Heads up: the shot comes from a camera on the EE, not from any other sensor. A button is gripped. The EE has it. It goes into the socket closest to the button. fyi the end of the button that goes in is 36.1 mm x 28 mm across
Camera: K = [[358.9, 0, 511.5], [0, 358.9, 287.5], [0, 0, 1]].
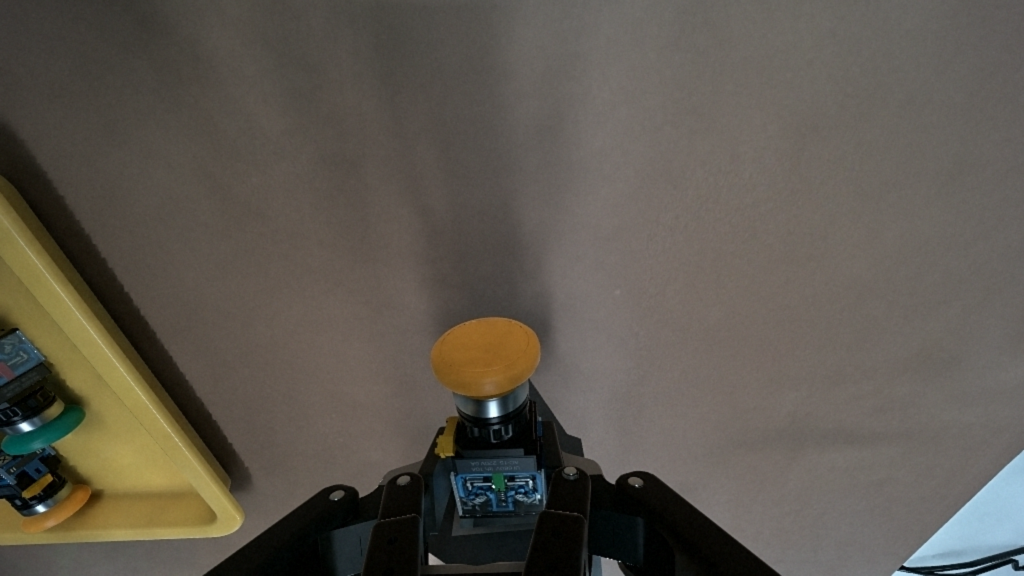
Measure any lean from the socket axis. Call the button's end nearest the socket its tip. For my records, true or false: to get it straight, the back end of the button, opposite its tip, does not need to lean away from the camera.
True

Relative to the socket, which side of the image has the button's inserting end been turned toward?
Left

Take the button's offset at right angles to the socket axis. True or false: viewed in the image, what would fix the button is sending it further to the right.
True

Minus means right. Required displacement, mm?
-1 mm

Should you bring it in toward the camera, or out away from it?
Out away from it

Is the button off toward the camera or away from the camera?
toward the camera

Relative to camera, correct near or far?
Far
